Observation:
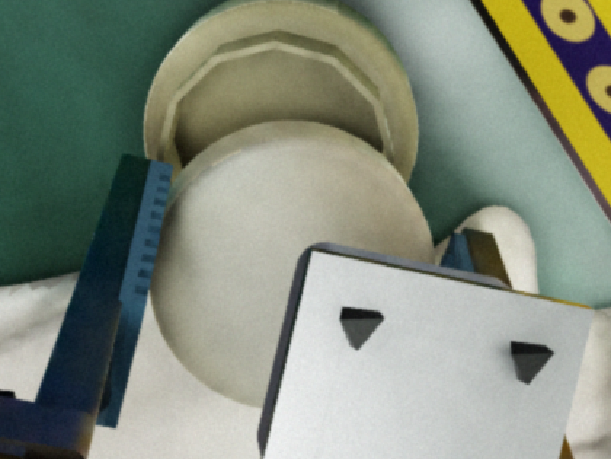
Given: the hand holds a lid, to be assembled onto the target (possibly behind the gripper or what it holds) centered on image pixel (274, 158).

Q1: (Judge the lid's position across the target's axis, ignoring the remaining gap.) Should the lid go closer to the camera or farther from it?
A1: Closer
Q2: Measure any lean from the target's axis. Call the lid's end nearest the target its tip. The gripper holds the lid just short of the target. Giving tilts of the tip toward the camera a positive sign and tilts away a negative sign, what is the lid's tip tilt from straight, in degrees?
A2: -5°
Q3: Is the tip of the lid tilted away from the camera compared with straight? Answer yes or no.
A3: yes
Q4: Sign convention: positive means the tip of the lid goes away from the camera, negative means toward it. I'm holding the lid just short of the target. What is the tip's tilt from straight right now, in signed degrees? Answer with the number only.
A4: 5
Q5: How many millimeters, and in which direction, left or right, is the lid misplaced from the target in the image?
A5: 6.0 mm, right
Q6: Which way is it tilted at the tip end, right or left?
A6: left
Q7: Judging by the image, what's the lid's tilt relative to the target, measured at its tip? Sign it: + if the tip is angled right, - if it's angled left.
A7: -7°
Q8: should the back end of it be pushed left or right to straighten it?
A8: left
